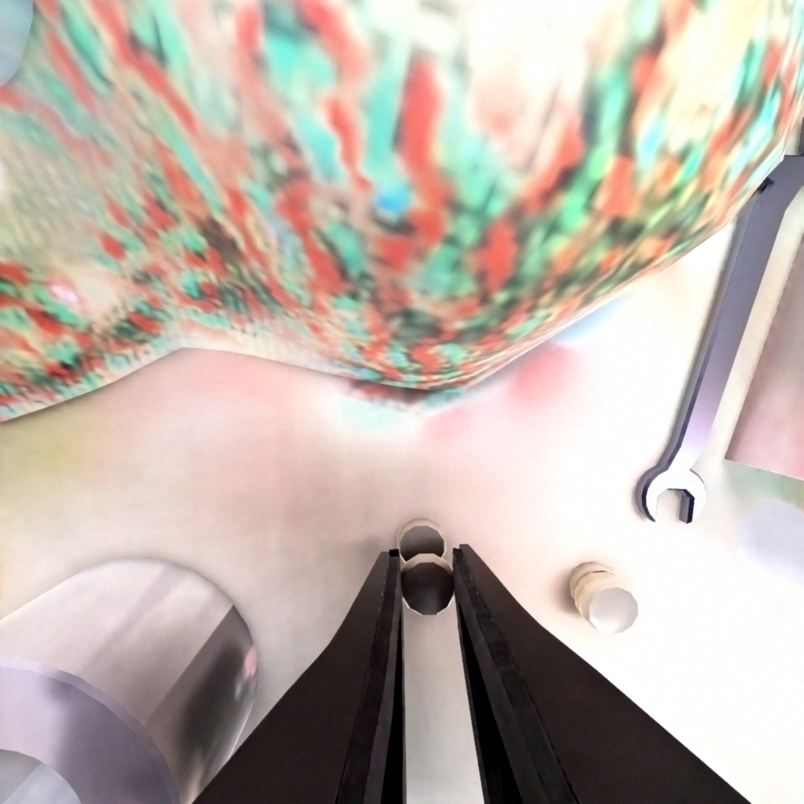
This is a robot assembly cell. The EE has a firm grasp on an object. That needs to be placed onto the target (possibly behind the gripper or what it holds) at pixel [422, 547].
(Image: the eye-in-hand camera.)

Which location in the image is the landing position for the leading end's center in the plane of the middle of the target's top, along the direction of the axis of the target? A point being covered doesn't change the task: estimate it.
(424, 563)
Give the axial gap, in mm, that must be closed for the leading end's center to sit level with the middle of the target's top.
8.6 mm
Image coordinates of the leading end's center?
(426, 580)
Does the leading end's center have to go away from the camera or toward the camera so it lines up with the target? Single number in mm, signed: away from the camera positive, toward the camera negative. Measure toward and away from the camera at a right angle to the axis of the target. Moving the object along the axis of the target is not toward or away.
-5.4
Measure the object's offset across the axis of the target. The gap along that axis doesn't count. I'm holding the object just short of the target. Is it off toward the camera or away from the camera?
It's off away from the camera.
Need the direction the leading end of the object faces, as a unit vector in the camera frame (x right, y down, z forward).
[0.03, 0.07, 1.00]
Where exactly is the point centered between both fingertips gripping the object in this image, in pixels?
(426, 566)
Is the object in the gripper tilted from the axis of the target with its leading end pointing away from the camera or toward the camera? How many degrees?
away, 8 degrees
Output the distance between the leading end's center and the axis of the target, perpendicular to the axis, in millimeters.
5.4 mm
